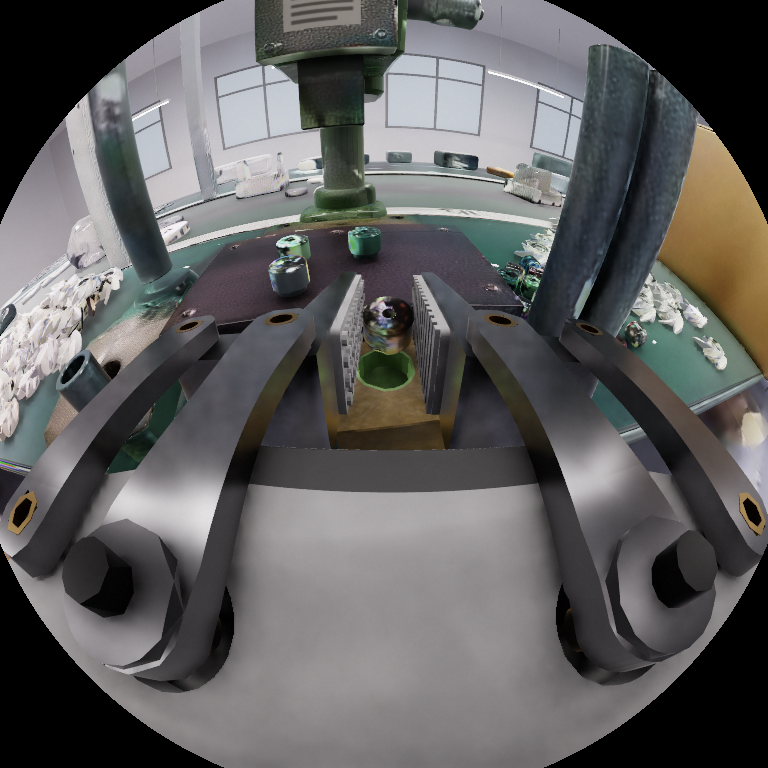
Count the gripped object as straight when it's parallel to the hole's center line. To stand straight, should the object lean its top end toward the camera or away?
away
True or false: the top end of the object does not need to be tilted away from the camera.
False
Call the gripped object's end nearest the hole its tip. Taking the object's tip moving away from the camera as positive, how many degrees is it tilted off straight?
12°
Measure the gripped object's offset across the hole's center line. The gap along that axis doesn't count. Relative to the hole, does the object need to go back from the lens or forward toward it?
Forward toward the lens, 10.5 mm.
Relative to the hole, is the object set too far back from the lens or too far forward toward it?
Too far back from the lens, 10.5 mm.
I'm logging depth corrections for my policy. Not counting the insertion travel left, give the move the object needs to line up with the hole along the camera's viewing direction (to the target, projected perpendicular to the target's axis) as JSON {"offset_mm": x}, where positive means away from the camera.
{"offset_mm": -10.5}
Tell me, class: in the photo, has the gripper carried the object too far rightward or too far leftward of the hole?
It has carried it too far rightward.
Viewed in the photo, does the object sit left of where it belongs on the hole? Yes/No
No
